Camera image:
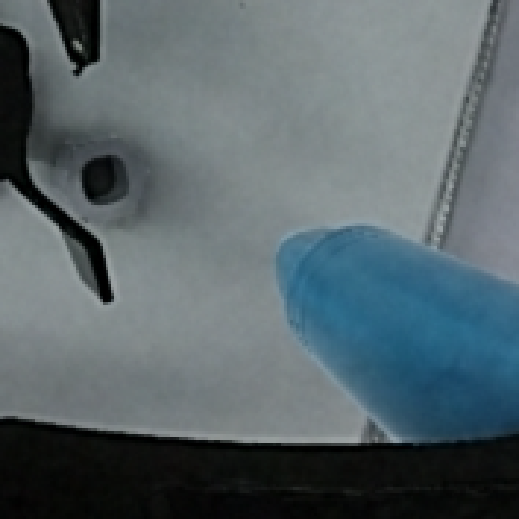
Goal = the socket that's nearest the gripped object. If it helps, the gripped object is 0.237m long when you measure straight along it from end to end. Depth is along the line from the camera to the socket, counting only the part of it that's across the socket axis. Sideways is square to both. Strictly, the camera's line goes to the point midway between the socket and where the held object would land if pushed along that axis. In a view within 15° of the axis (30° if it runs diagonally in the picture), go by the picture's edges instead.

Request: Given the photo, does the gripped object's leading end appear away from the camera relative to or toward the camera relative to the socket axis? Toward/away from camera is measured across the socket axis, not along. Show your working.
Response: Leading end at x=303, y=259, socket at x=105, y=180
Gap along the axis ≈ 239.2 mm
Pushed straight in, it lands at x=86, y=166
Its miss has a component of 22.9 px toward the camera
Scale that way ≈ 1.82 px/mm
Offset = 22.9 / 1.82 = 12.6 mm
So: Toward

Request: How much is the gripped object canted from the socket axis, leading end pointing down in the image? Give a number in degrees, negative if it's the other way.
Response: -5

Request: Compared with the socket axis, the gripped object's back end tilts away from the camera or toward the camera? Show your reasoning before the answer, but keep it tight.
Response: If it were straight, the gripped object would be seen about 31° from end-on
It's seen about 23° from end-on
Its back end leans 31 - 23 = 8° toward the camera, so its leading end points away from the camera
So: Toward

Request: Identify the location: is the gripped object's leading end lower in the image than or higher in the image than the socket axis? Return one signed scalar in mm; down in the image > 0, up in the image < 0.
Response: -2.6
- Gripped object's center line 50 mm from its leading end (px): x=382, y=314
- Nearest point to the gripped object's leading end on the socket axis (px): x=337, y=284
